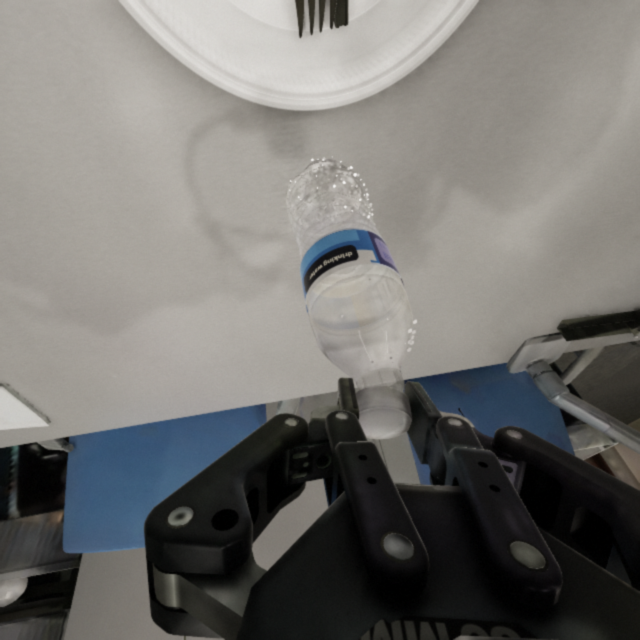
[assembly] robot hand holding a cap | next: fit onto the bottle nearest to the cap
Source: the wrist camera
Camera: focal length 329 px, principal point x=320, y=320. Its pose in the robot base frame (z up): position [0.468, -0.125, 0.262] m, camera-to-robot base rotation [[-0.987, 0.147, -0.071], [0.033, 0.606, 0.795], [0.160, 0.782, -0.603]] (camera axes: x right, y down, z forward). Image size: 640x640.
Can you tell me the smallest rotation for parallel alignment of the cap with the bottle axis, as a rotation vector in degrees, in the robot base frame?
[-10, -11, 0]

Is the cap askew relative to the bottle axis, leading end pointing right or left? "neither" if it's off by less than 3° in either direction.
right

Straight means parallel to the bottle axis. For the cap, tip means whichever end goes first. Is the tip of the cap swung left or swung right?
It's swung right.
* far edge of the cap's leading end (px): x=382, y=418
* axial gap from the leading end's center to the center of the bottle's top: 5.3 mm

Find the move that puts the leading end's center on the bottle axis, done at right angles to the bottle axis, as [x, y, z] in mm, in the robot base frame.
[-4.6, 4.2, 0.0]
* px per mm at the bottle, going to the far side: 0.8
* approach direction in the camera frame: [-0.16, -0.78, 0.60]
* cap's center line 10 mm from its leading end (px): x=380, y=421
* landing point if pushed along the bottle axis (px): x=375, y=392
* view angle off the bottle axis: 68°
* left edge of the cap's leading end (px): x=349, y=406

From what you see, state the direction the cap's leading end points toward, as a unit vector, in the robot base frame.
[-0.19, 0.17, -0.97]

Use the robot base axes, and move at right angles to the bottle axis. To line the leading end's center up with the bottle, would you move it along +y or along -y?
+y

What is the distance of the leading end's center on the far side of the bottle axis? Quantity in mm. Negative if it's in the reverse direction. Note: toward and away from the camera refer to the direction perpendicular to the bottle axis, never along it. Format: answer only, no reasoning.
-5.1

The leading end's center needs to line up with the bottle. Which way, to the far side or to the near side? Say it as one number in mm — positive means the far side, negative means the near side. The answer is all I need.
5.1
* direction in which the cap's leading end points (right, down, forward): [0.04, -0.68, 0.73]

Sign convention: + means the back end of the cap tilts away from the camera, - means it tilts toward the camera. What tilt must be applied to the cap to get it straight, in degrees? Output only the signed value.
+12

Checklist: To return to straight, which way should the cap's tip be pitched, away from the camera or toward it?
The tip should be pitched 12° toward the camera.
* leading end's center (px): x=378, y=402
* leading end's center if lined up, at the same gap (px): x=386, y=404
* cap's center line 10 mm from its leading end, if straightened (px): x=384, y=422

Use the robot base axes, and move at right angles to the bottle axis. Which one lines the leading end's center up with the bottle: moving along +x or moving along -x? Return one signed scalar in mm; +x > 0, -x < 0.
-4.6
